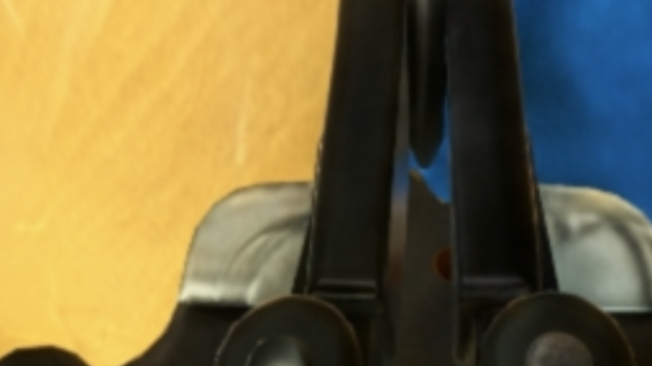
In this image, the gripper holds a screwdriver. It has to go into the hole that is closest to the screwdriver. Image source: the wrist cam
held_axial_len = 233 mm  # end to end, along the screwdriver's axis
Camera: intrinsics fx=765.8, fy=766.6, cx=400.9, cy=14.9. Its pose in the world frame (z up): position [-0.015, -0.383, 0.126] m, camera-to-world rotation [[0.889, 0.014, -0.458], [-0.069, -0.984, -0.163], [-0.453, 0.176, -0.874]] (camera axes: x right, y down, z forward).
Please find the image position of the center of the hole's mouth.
x=455, y=263
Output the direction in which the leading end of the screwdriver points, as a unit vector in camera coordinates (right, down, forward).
[0.03, 0.85, 0.53]
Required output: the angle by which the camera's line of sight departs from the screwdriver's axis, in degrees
47
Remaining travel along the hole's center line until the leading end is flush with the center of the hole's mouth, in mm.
27 mm
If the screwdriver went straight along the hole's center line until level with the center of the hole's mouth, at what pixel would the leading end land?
x=423, y=287
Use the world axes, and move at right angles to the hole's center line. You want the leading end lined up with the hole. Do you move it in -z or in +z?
-z
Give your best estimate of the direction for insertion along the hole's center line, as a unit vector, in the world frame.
[-0.26, -0.88, -0.41]
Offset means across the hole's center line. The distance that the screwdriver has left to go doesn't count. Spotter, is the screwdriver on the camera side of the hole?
Yes
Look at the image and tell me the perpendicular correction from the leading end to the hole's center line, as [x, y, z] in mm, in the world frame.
[3.0, 1.6, -5.5]
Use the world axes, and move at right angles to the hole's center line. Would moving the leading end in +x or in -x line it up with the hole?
+x
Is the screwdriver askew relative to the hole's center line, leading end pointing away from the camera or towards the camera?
Towards
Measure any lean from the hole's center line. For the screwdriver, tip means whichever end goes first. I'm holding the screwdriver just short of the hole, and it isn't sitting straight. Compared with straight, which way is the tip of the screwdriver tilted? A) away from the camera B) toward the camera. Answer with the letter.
B
